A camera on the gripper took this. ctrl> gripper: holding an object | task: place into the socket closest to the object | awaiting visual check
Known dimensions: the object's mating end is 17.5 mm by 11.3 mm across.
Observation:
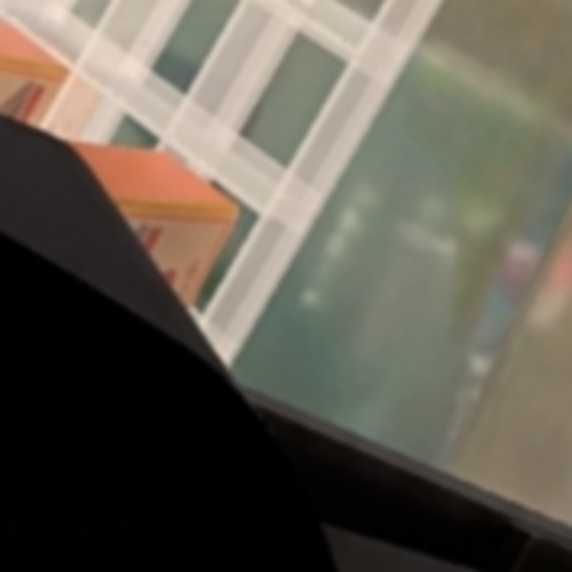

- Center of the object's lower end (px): (167, 249)
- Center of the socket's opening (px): (168, 252)
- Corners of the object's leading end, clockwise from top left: (166, 149), (244, 208), (168, 355), (94, 289)
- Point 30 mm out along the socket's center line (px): (21, 254)
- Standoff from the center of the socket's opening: 1.0 mm
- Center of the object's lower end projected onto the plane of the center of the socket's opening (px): (171, 249)

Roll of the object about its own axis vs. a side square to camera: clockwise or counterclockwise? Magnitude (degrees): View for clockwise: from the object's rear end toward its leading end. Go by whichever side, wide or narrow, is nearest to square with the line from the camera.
Clockwise, 33 deg

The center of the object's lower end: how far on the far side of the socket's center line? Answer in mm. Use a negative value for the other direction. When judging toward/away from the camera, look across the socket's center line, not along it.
-0.3

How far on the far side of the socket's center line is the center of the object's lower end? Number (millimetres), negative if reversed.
-0.3

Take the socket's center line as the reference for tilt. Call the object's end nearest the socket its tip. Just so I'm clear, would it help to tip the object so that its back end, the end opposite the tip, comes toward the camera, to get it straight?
Yes

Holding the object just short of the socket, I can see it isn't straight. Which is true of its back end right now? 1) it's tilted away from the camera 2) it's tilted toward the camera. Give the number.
1

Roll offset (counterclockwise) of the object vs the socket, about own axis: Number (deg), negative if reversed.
+2
